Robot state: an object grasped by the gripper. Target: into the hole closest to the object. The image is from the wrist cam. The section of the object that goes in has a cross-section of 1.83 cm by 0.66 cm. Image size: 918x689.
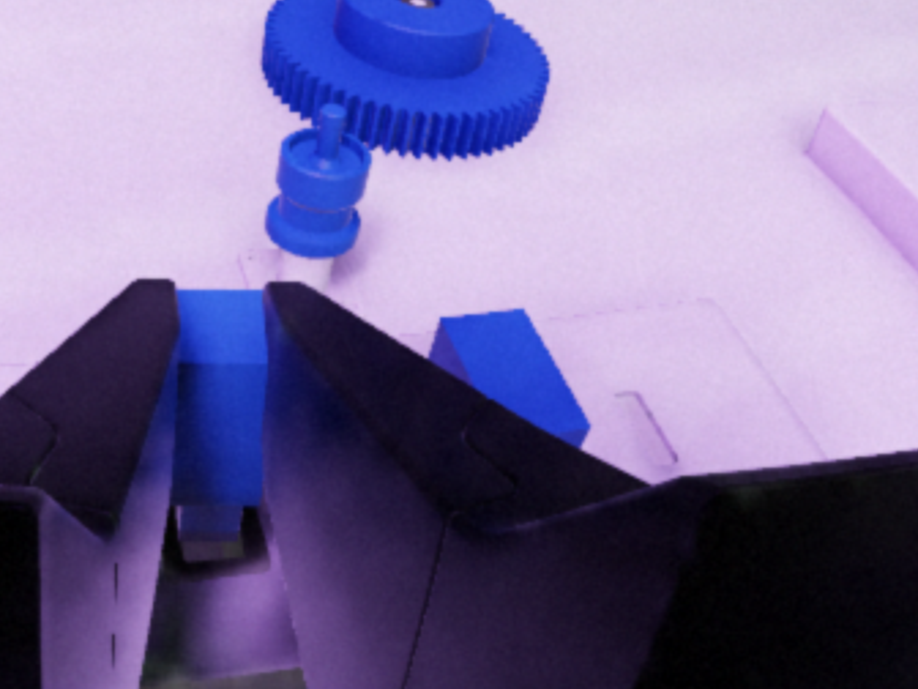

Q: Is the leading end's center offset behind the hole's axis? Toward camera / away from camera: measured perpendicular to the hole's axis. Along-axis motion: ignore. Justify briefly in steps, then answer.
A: Leading end at (204, 474), hole at (201, 494)
Gap along the axis ≈ 6.3 mm
Pushed straight in, it lands at (199, 507)
Its miss has a component of 12.8 px toward the viewer
Scale that way ≈ 6.51 px/mm
Offset = 12.8 / 6.51 = 2.0 mm
Answer: no

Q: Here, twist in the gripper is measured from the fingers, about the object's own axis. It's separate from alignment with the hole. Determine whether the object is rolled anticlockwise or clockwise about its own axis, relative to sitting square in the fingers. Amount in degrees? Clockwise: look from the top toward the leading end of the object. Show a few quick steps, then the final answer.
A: Across its leading end, its midline runs from (176, 474) to (233, 474)
Square in the fingers, that would run from (176, 474) to (233, 475)
So it's rolled about 1° anticlockwise
Answer: 1° anticlockwise

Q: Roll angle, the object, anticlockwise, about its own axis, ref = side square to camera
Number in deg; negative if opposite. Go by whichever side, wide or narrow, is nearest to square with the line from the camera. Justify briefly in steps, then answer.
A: Across its leading end, its midline runs from (176, 474) to (233, 474)
Square to the camera, that would run from (176, 471) to (232, 478)
So it's rolled about 8° anticlockwise
Answer: 8

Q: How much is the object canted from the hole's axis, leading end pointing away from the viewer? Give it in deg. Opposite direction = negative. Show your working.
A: If it were straight, the object would be seen about 39° from end-on
It's seen about 34° from end-on
Its top leans 39 - 34 = 5° toward the viewer, so its leading end points away from the viewer
Answer: 5

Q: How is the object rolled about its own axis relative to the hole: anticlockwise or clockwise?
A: clockwise

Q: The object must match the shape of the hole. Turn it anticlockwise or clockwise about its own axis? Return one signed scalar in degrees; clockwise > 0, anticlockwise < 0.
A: -8

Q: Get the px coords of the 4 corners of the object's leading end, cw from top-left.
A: (174, 412), (229, 412), (236, 542), (177, 542)

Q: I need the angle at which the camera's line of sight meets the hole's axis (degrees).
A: 38

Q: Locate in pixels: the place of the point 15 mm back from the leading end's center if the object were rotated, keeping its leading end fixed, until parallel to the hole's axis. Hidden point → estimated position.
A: (218, 386)

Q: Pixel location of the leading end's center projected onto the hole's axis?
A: (206, 461)
